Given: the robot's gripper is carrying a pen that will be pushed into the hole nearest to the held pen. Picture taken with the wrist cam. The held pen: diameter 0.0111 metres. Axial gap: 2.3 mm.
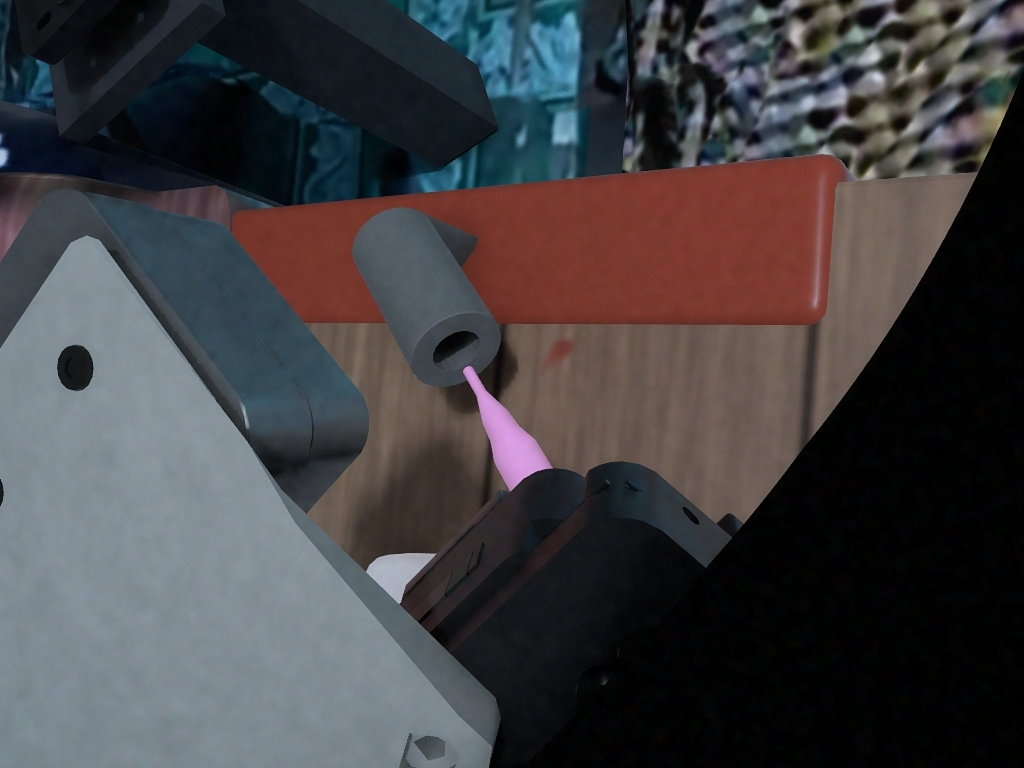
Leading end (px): x=468, y=370
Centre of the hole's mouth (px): x=457, y=351
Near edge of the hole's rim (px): x=447, y=335
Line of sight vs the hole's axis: 48.0 degrees
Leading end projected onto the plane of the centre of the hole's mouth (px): x=464, y=364
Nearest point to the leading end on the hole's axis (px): x=460, y=356
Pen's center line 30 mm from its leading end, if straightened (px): x=516, y=453
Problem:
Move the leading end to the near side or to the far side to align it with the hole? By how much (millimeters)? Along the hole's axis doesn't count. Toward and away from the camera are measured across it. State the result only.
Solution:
Near side, 6.0 mm
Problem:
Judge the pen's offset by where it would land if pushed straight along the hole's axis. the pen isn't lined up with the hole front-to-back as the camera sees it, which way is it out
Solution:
back, away from the camera
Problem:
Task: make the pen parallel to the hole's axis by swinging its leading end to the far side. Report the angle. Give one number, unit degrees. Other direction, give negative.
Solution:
-0.7
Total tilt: 0.8 degrees
